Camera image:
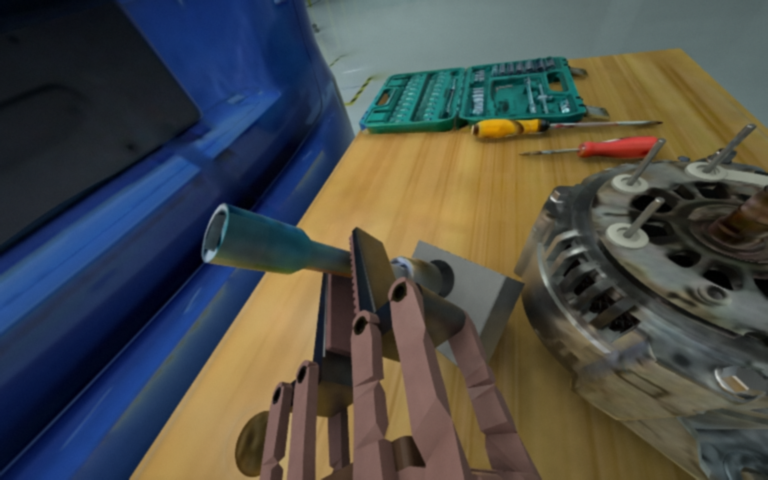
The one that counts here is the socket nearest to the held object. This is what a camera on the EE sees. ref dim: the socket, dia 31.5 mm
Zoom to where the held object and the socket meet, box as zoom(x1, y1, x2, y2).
zoom(260, 150, 490, 380)
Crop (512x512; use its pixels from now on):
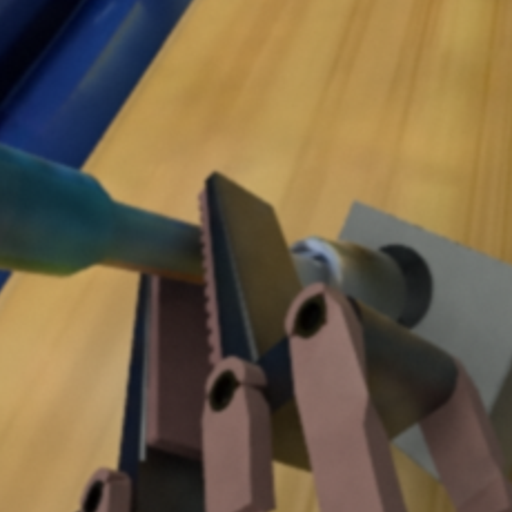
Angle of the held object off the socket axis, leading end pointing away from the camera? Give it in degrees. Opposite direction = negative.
4
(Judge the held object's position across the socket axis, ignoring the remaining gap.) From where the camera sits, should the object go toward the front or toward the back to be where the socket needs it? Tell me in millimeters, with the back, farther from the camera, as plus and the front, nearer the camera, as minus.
-6.7 mm
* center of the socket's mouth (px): (391, 288)
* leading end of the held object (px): (368, 292)
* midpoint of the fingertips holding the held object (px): (209, 235)
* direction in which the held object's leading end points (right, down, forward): [0.65, 0.23, 0.72]
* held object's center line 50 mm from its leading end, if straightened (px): (268, 270)
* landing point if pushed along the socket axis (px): (374, 294)
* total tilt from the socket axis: 4°
